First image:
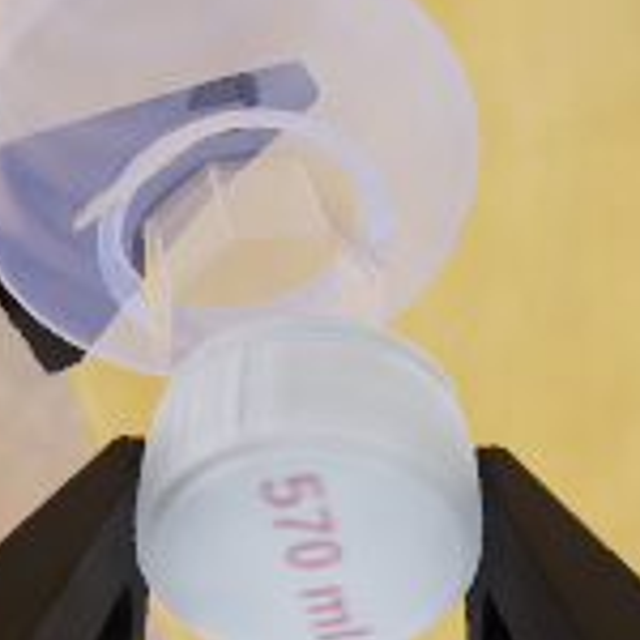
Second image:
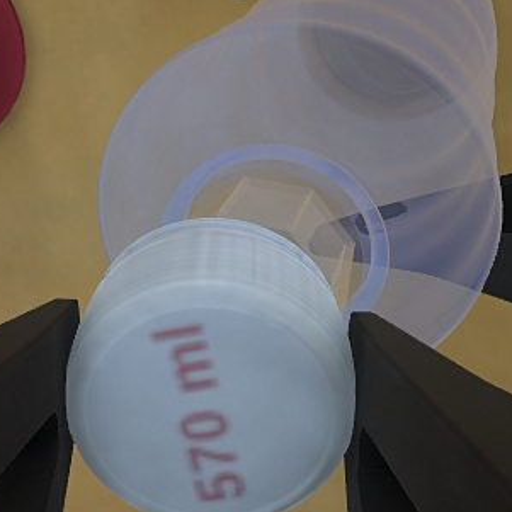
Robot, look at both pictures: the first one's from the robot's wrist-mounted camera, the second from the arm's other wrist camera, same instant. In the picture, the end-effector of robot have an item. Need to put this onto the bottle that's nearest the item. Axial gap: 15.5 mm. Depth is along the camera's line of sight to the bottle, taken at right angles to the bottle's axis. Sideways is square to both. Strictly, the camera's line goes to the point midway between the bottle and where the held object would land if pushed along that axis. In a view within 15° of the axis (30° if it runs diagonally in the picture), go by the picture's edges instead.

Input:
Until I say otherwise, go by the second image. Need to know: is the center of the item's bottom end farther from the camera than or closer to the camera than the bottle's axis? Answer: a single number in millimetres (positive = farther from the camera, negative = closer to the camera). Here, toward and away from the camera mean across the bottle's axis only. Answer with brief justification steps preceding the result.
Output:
The second image: leading end at (214, 329), bottle at (247, 298)
The first image: leading end at (309, 434), bottle at (273, 323)
Let g be the gap along the axis, d the offset away from the second image's camera, and s the offset to the right in the second image
s ≈ -1.9 mm
In the second image it looks 5.5 mm out along the axis: 0.49 g + 0.87 d + 0.01 s = 5.5
In the first image it looks 12.2 mm out along the axis: 0.63 g - 0.61 d - 0.48 s = 12.2
Solving: g = 15.6 mm, d = -2.4 mm
=> -2.4

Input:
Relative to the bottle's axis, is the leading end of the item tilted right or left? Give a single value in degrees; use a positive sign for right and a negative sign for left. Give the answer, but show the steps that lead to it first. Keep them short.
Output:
Leading end at (214, 329)
10 mm back along its center line: (211, 373)
If it were straight, that would be at (192, 368)
The difference has a component of 18.8 px right
At about 8.48 px/mm, that's 18.8 / 8.48 = 2.2 mm
Its back end leans asin(2.2 / 10) = 13° that way, so its leading end points left
=> -13

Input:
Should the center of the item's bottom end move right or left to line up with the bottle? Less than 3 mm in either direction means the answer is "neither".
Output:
neither

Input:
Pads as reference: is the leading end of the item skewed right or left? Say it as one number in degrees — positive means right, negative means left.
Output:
0
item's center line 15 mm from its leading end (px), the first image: (308, 537)
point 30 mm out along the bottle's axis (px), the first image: (337, 513)
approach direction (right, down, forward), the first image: [-0.24, -0.49, 0.84]
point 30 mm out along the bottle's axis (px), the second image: (186, 412)
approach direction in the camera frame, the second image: [0.28, -0.30, 0.91]
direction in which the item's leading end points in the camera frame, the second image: [0.06, -0.35, 0.94]
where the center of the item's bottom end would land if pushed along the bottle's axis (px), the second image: (243, 278)
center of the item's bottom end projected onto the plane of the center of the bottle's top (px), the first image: (279, 343)
